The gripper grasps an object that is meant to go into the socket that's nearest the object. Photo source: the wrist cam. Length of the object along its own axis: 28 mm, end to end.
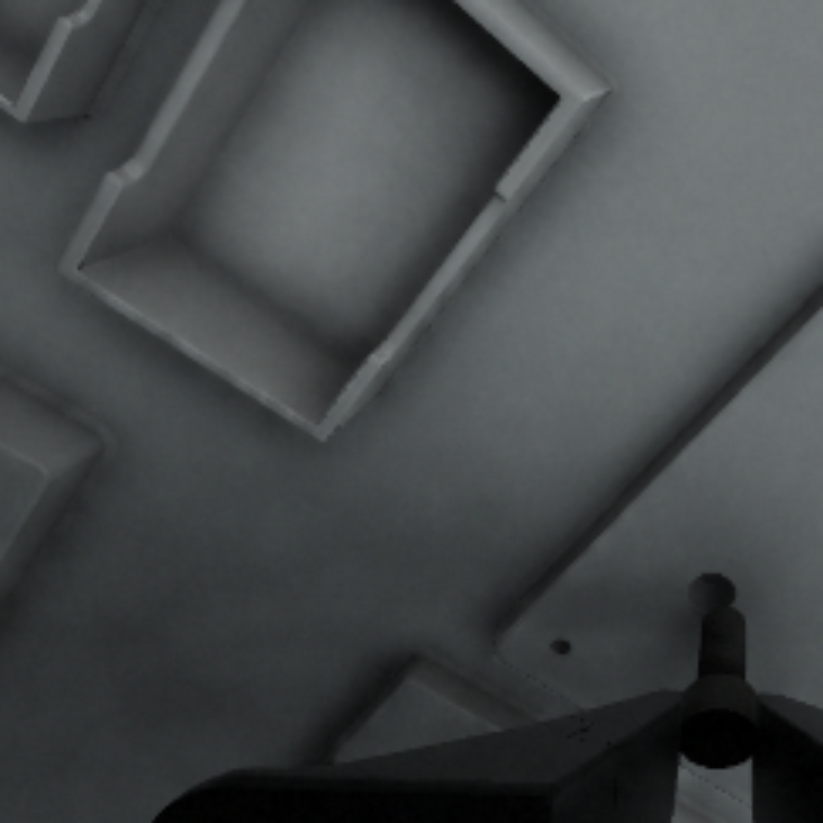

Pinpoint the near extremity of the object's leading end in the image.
[725, 606]
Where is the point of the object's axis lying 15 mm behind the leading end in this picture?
[721, 680]
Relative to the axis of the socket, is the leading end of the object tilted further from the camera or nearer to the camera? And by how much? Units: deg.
1.5° further
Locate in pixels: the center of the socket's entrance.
[711, 593]
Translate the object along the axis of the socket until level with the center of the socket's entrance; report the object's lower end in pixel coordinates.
[725, 605]
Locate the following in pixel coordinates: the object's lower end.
[724, 624]
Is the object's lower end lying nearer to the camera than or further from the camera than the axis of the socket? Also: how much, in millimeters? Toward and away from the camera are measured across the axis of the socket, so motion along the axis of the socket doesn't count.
2.6 mm further
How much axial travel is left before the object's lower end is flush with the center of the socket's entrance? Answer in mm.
5.5 mm
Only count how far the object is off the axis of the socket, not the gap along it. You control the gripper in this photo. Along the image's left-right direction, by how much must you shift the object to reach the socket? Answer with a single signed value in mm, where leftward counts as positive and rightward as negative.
+2.8 mm
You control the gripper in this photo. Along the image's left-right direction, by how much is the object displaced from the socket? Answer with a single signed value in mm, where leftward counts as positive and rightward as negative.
-2.8 mm
